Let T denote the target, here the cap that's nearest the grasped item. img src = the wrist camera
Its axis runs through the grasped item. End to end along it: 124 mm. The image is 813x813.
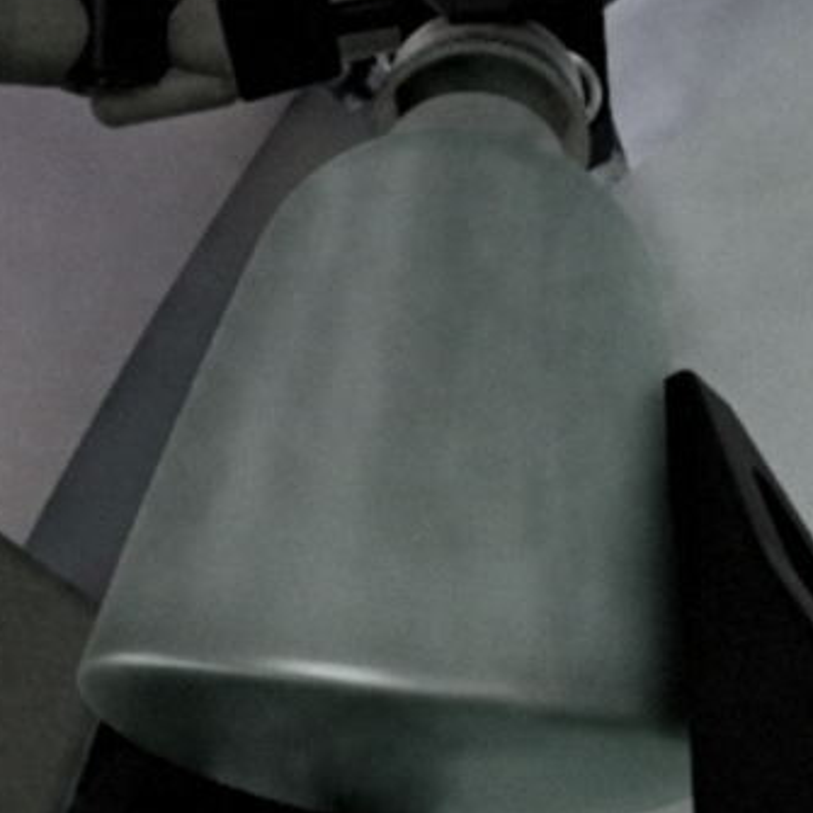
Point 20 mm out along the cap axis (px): [471, 192]
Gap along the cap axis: 7.3 mm
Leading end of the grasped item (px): [472, 177]
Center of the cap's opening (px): [477, 148]
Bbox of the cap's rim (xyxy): [376, 52, 580, 234]
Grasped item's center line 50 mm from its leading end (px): [452, 336]
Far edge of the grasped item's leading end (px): [463, 250]
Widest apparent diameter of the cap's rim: 204 px
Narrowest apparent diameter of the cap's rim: 181 px

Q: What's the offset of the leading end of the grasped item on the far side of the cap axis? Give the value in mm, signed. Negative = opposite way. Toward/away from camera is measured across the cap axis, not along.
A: 3.4

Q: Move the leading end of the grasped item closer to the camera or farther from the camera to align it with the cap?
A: Closer
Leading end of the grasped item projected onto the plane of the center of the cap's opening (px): [474, 161]

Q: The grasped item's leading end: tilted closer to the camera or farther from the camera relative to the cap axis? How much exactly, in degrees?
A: Closer, 3.6°

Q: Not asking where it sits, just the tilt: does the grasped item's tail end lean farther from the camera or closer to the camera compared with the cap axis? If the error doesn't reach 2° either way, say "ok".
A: Farther
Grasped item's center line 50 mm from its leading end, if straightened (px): [453, 322]
